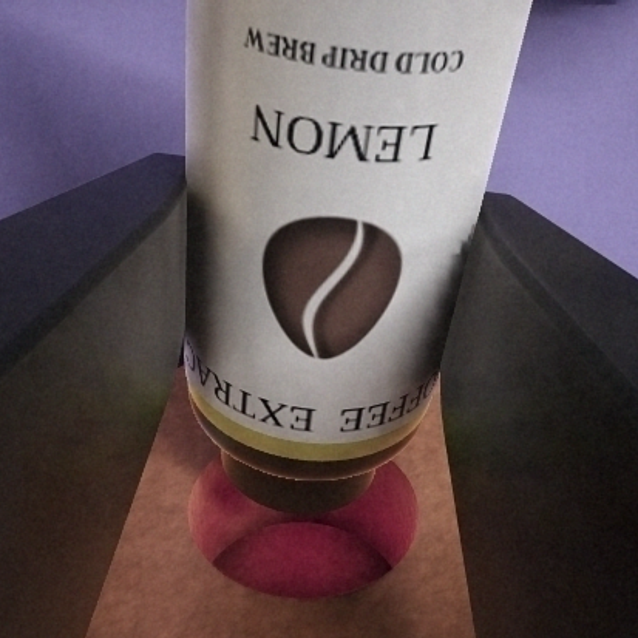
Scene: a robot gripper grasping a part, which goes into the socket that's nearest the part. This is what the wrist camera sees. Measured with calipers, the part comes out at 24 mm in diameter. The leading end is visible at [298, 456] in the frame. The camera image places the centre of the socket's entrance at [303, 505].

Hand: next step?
Swing the part's back end 4 deg to the left, pivoting on its leading end. Move the part 0.6 mm to the right. Then push it straight in.
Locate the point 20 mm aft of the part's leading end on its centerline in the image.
[319, 296]
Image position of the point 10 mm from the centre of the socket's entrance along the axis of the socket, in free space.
[305, 436]
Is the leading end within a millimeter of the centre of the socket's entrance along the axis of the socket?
no
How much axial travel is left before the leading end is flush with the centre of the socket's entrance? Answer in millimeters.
7.2 mm
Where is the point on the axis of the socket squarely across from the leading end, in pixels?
[304, 456]
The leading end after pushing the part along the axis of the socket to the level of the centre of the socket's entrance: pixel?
[297, 504]
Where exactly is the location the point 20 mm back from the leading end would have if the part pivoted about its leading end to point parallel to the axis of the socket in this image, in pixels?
[302, 292]
